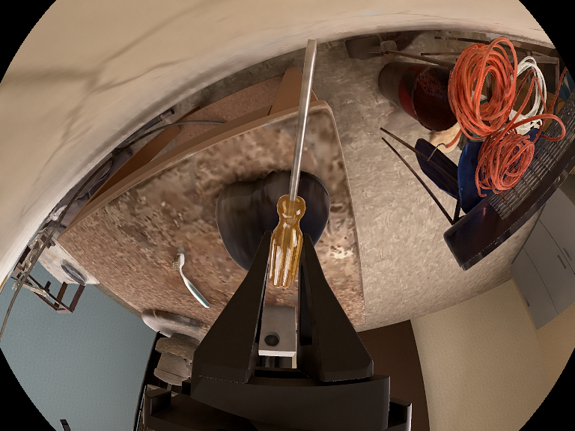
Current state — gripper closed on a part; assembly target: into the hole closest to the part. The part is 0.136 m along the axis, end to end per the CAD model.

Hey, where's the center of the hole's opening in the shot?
(271, 338)
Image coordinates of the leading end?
(281, 280)
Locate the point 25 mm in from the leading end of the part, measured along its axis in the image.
(284, 256)
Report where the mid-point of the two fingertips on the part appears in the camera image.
(286, 236)
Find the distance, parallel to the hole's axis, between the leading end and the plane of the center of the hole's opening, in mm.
Unclear from this far: about 125 to 154 mm. A closer look would help.
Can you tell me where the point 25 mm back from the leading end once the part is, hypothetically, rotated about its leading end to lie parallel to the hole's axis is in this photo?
(285, 259)
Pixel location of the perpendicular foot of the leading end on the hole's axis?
(281, 282)
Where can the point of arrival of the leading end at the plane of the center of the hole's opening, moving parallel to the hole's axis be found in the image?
(272, 337)
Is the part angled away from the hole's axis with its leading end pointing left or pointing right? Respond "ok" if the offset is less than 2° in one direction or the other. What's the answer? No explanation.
ok
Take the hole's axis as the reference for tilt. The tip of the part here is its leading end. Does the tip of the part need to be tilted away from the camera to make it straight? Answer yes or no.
yes
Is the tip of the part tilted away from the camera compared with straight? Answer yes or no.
no
